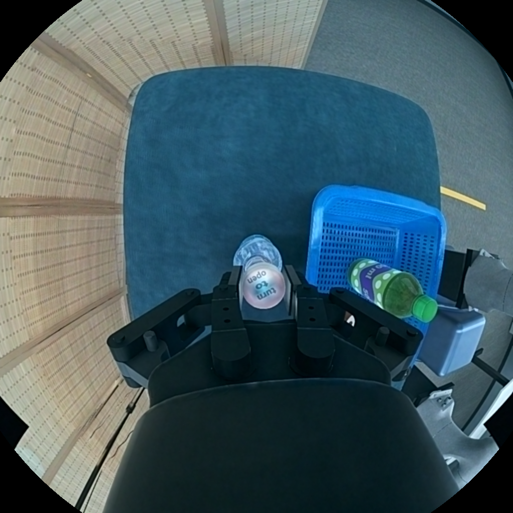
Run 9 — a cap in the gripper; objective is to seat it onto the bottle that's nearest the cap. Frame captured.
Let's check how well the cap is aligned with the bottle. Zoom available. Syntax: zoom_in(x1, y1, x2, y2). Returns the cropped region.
zoom_in(220, 210, 320, 310)
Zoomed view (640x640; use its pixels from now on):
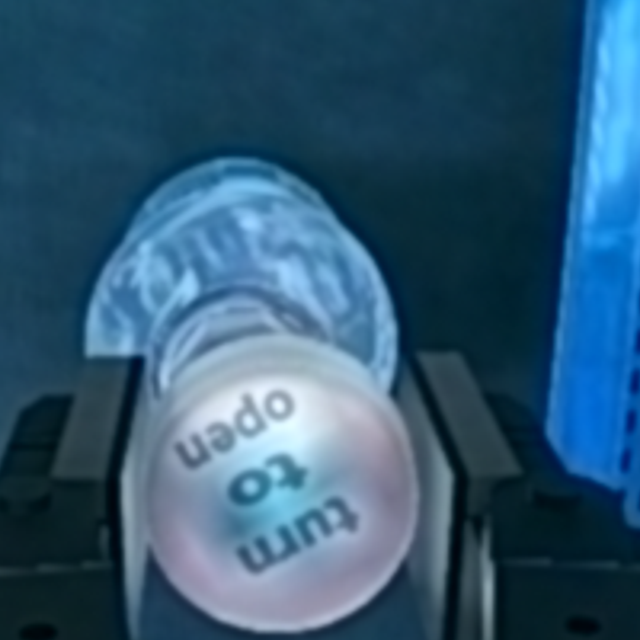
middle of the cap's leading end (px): (274, 465)
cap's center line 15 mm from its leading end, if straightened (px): (280, 504)
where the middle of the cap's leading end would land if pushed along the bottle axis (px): (259, 353)
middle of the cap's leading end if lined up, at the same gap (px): (255, 526)
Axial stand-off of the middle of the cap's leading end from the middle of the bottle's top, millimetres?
Can't tell exactly from nearly end-on: probably 61 to 84 mm. A side view would help.
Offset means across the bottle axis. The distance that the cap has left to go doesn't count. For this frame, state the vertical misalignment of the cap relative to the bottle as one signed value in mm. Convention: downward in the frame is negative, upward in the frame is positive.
+7.5 mm
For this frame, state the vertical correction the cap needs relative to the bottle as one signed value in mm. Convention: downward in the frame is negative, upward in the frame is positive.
-7.5 mm
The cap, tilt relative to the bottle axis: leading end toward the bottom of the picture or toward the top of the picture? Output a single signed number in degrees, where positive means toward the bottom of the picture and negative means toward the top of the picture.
2
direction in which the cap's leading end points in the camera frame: [-0.01, -0.13, 0.99]
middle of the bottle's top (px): (245, 398)
